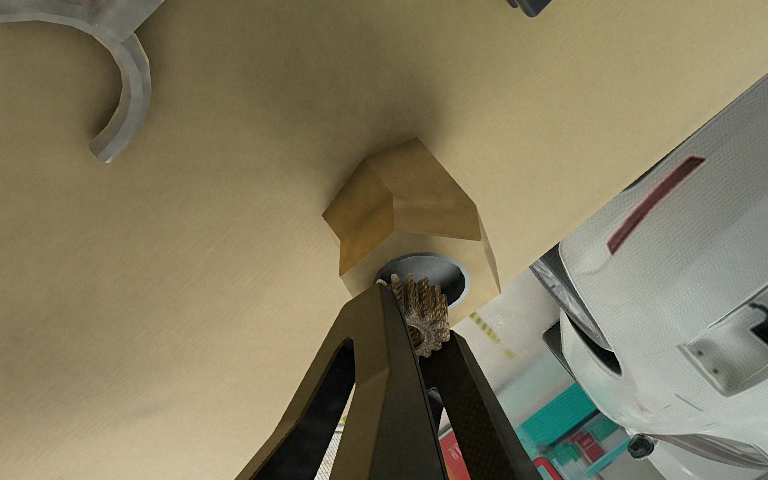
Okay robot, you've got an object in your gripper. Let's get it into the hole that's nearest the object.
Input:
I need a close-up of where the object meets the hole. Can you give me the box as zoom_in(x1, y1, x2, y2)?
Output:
zoom_in(280, 200, 500, 420)
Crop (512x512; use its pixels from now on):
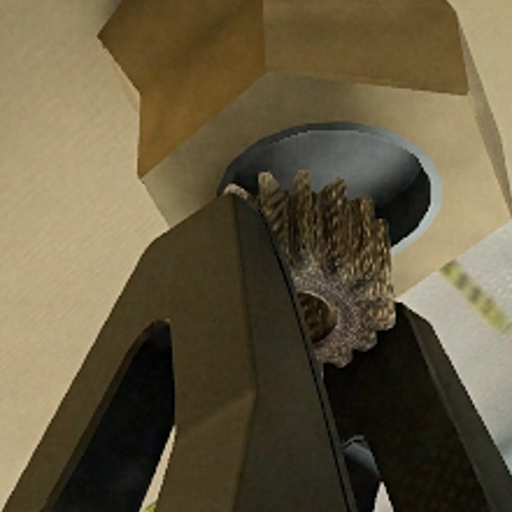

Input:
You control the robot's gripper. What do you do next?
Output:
Swing the object's back end 5° away from the camera, pivoting on its leading end. Move the object 4.4 mm right and 3.3 mm towards the camera. Then slide it straight in.

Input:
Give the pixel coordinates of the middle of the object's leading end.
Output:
(290, 242)

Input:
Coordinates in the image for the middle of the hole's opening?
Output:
(329, 199)

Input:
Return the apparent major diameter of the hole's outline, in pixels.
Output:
204

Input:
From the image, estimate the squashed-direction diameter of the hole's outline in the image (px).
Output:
133

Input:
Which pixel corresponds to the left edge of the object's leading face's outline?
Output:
(192, 246)

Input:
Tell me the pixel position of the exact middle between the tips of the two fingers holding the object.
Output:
(287, 282)

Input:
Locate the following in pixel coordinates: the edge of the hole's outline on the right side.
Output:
(432, 194)

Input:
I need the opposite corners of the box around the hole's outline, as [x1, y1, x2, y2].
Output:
[227, 129, 430, 263]

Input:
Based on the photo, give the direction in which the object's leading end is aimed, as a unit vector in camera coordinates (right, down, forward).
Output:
[0.00, -0.64, 0.76]

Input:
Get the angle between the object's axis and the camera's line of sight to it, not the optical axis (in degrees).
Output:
46

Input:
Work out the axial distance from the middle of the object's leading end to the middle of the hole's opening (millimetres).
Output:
2.8

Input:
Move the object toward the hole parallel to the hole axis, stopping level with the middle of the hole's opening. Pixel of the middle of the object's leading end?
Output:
(289, 221)

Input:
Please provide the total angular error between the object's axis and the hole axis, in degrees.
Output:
5
